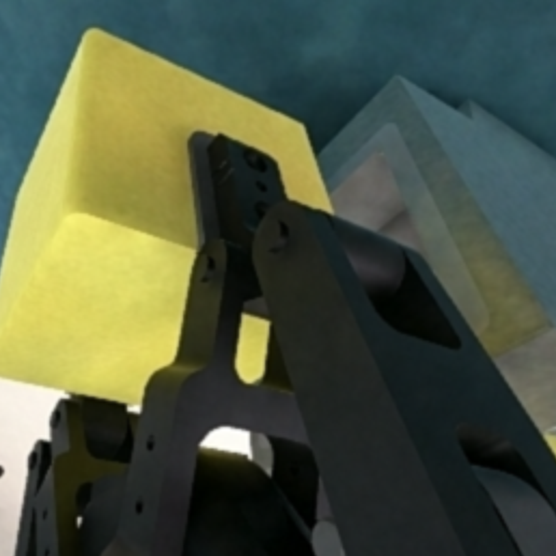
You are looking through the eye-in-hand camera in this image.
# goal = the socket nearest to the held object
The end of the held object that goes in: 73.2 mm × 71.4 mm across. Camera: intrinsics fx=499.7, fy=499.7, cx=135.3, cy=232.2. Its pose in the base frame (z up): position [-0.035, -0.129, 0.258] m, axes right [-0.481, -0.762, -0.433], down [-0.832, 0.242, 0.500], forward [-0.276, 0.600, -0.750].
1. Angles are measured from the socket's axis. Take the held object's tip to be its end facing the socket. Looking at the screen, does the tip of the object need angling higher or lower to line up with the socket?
Lower
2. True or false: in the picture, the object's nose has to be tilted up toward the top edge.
False
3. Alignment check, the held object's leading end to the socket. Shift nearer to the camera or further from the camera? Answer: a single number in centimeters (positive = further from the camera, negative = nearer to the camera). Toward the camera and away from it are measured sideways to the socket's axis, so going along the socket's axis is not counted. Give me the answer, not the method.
+0.9
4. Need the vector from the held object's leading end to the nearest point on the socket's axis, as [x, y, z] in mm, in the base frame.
[3.5, 2.7, -10.0]
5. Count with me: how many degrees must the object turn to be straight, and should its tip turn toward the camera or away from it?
4 degrees, toward the camera.
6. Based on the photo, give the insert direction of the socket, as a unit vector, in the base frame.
[-0.81, -0.43, -0.40]
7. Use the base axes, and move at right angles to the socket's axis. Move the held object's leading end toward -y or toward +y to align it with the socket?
+y
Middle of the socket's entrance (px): (326, 283)
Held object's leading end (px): (253, 272)
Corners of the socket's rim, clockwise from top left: (253, 266), (380, 147), (457, 313), (271, 421)
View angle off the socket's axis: 53°
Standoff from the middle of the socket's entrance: 3.3 cm
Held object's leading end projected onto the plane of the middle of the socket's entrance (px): (334, 307)
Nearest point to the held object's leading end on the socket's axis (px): (249, 248)
